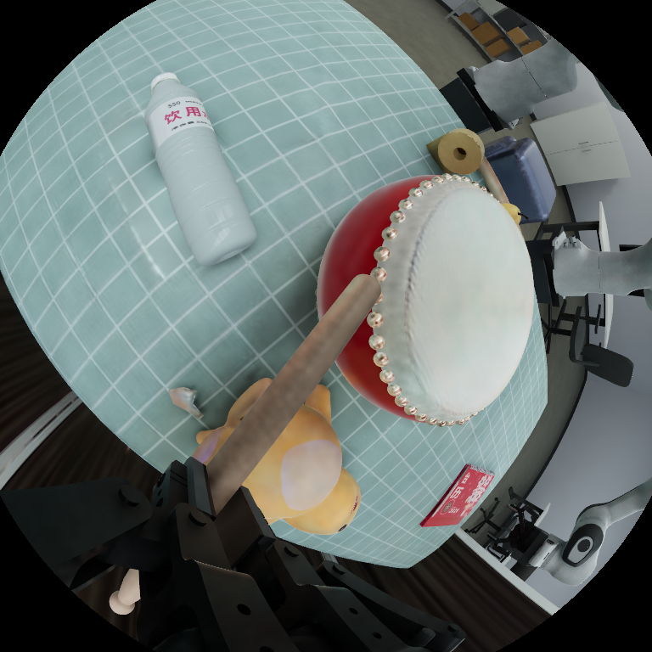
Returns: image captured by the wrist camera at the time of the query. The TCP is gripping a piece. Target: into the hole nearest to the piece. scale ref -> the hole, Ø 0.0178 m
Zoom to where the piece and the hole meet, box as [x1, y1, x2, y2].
[280, 80, 630, 430]
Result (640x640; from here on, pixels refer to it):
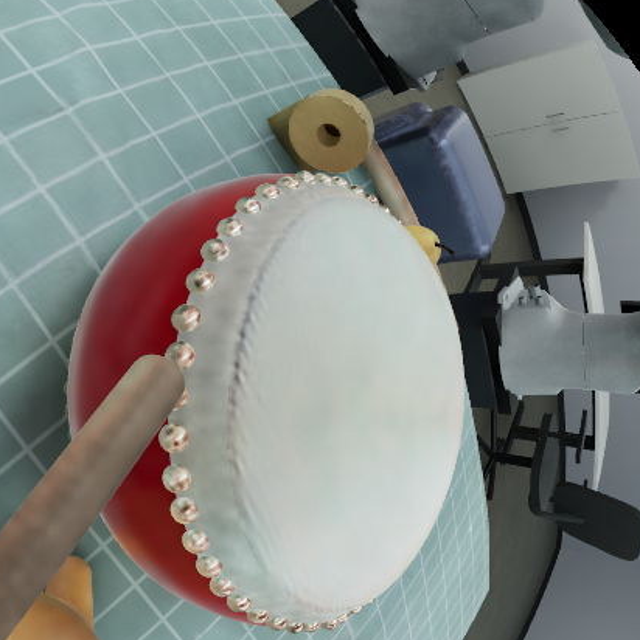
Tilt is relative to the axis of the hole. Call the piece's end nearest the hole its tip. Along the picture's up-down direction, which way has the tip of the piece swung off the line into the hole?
Upward
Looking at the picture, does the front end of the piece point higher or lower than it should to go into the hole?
higher
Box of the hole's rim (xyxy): [316, 123, 340, 146]
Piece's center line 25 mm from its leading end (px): (114, 437)
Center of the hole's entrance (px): (328, 135)
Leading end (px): (165, 369)
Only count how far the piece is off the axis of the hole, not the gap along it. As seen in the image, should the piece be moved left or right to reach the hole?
Left
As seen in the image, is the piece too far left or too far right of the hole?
Too far right
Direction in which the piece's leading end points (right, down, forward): [0.57, -0.74, 0.36]
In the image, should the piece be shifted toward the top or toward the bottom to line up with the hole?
Toward the bottom
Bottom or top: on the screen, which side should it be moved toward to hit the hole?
bottom
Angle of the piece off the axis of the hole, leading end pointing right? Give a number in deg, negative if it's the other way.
+1
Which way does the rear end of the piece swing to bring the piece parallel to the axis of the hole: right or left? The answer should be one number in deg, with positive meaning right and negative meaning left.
+1
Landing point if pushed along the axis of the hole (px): (333, 132)
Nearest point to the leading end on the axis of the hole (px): (153, 372)
